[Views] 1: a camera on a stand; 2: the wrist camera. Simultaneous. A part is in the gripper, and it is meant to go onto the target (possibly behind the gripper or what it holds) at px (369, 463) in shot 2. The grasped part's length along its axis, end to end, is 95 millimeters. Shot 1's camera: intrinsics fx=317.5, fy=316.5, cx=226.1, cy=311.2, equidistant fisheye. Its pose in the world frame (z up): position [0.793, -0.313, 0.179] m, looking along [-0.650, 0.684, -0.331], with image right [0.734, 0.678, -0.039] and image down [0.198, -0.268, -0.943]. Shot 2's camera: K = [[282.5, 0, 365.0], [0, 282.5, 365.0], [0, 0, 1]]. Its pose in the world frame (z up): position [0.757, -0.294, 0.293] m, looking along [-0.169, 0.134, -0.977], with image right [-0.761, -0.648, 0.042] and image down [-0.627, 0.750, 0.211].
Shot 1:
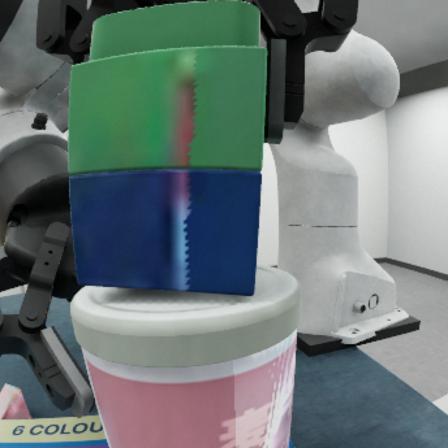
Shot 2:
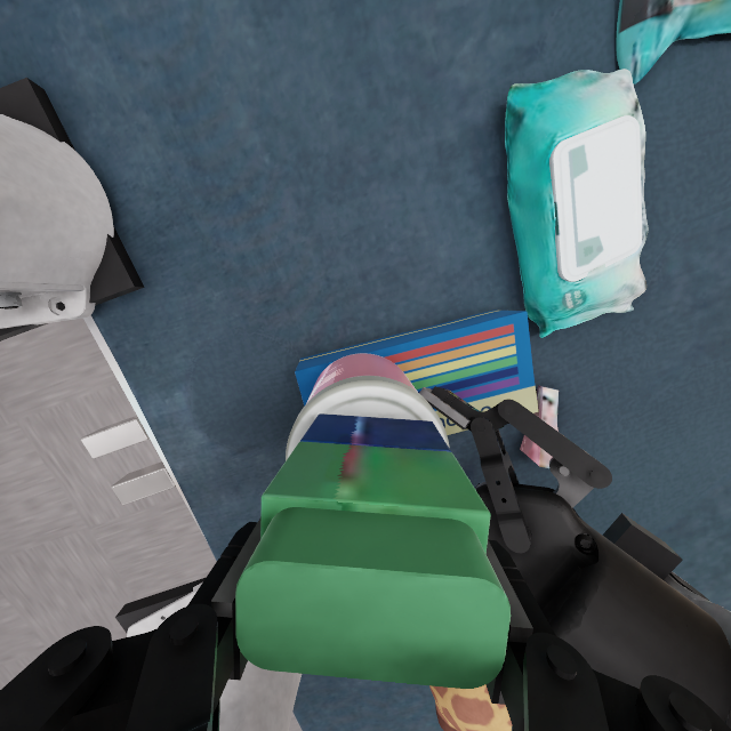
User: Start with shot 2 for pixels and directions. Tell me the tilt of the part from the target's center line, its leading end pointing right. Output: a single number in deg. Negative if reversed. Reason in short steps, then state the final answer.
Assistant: Leading end at (371, 471)
50 mm back along its center line: (370, 537)
If it were straight, that would be at (380, 548)
The difference has a component of 9.4 px left
At about 2.71 px/mm, that's 9.4 / 2.71 = 3.5 mm
Its rear end leans asin(3.5 / 50) = 4° that way, so its leading end points right
=> 4
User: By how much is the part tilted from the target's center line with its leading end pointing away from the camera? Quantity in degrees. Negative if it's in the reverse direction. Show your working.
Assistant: If it were straight, the part would be seen about 33° from end-on
It's seen about 27° from end-on
Its rear end leans 33 - 27 = 6° closer to the camera, so its leading end points farther from the camera
=> 6
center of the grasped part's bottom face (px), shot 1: (180, 264)
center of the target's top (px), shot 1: (184, 281)
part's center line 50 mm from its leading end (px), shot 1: (181, 140)
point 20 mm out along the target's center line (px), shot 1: (180, 232)
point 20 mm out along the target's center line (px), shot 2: (371, 485)
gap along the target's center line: 6.8 mm
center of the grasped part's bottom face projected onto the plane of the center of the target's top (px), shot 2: (371, 464)
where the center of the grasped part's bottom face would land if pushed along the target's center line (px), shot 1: (181, 280)
